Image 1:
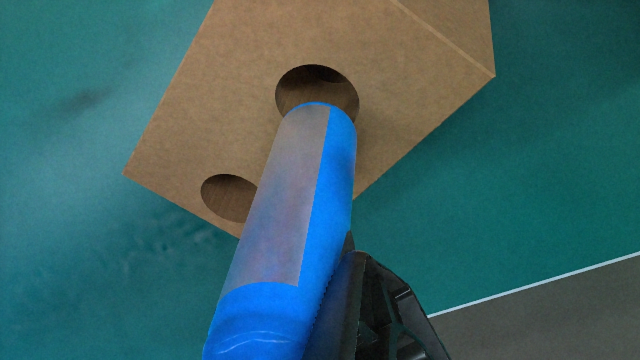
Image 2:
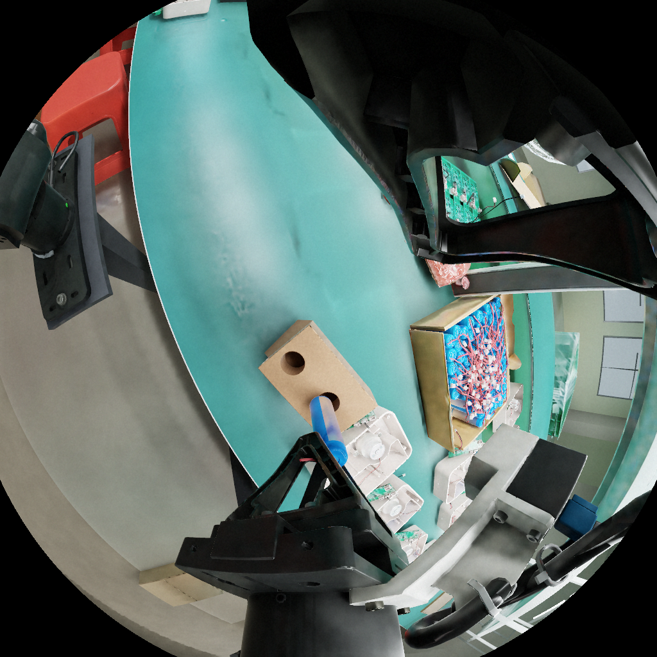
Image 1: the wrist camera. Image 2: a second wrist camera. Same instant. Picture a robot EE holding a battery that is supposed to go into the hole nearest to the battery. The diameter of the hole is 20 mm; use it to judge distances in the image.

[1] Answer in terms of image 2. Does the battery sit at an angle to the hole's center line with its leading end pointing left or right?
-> Left
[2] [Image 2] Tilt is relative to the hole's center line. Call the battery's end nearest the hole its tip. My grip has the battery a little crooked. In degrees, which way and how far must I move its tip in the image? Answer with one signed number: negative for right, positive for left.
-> -8°
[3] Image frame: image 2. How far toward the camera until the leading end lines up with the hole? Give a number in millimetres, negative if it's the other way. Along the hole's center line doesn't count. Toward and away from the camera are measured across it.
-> -0.4
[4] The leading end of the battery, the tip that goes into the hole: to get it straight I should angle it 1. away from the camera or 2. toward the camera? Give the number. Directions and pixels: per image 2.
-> 1
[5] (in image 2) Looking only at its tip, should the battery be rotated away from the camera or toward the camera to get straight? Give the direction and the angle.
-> Away from the camera, 7°
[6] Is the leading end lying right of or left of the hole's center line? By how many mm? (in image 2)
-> Left, 6.0 mm
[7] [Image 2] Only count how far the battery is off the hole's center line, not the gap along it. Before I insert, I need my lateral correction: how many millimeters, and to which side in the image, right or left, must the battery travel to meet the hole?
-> 6.0 mm, right
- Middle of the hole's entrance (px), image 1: (316, 102)
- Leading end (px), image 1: (318, 135)
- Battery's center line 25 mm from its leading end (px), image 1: (304, 198)
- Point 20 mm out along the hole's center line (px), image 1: (298, 158)
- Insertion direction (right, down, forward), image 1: [0.18, -0.68, 0.71]
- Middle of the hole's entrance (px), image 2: (327, 403)
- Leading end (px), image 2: (320, 404)
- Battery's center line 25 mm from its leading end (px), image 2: (324, 422)
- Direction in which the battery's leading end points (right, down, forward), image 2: [-0.14, -0.24, 0.96]
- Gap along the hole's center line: 4.9 mm
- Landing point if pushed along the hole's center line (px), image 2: (320, 402)
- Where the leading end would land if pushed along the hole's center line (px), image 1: (321, 123)
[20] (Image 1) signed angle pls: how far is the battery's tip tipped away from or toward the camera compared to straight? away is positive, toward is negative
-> +11°
